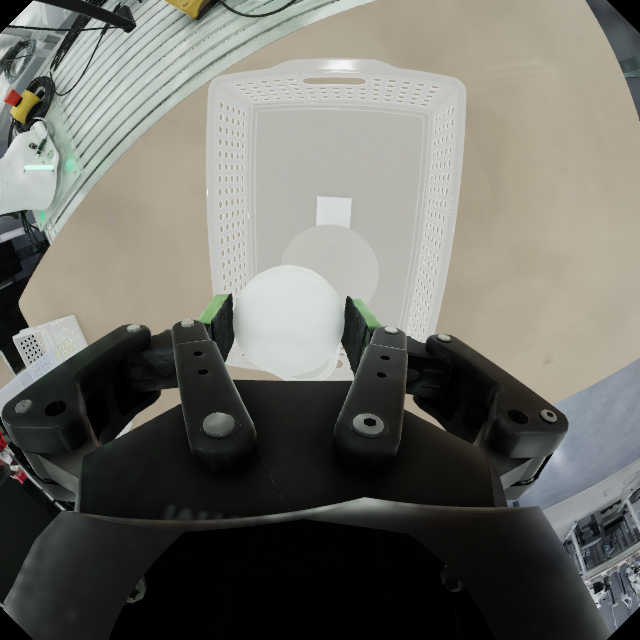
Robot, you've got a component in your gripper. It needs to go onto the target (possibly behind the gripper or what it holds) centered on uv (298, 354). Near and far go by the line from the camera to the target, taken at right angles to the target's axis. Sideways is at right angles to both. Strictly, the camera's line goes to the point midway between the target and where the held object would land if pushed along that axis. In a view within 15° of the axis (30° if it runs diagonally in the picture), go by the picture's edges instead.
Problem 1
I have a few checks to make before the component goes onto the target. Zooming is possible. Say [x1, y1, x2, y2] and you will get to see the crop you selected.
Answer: [180, 80, 510, 410]
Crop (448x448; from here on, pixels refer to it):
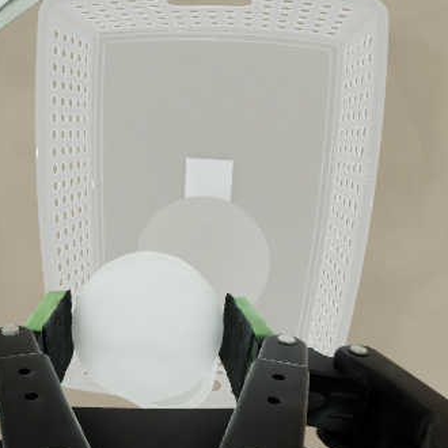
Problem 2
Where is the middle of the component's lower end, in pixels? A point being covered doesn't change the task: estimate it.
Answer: [147, 322]
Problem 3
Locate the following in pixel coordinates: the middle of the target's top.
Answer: [161, 372]
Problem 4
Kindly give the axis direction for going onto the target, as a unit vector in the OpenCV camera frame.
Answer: [0.14, -0.44, 0.89]
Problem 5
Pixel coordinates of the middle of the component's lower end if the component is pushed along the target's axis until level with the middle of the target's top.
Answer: [153, 312]
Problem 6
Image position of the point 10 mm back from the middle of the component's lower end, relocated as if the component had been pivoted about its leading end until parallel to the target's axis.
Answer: [140, 335]
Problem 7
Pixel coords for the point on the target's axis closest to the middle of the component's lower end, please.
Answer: [156, 385]
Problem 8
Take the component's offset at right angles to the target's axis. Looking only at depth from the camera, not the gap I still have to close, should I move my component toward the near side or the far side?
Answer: Toward the far side.
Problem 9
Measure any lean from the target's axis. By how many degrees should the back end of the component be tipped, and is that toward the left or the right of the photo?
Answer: 9°, toward the left.
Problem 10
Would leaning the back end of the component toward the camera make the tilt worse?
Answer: Yes
